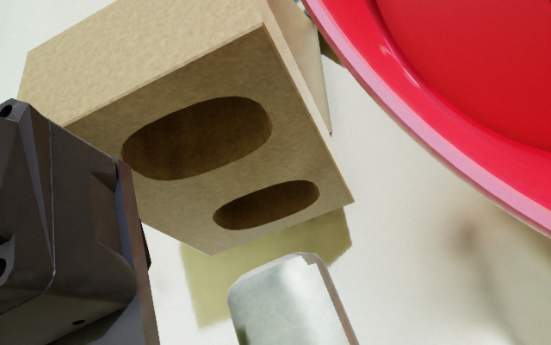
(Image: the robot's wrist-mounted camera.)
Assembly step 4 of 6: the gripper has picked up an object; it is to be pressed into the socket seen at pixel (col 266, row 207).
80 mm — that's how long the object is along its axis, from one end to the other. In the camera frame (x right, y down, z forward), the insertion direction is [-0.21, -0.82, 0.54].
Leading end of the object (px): (270, 266)
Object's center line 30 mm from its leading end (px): (295, 335)
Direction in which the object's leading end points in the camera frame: [-0.35, -0.84, 0.41]
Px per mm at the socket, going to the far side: 1.1
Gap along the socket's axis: 19 mm
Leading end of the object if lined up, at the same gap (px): (275, 247)
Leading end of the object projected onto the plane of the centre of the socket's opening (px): (262, 228)

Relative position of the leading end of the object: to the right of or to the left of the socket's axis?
Left

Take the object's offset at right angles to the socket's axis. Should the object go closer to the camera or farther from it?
Closer

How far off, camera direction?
20 mm too far from the camera.

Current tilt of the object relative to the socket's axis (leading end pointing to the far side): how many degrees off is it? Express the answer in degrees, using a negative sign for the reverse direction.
-8

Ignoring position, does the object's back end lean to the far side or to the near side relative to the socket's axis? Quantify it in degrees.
Far side, 8 degrees

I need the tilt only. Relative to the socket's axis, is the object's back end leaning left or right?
Right

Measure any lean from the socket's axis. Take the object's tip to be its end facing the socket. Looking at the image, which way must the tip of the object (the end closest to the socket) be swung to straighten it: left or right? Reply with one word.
right
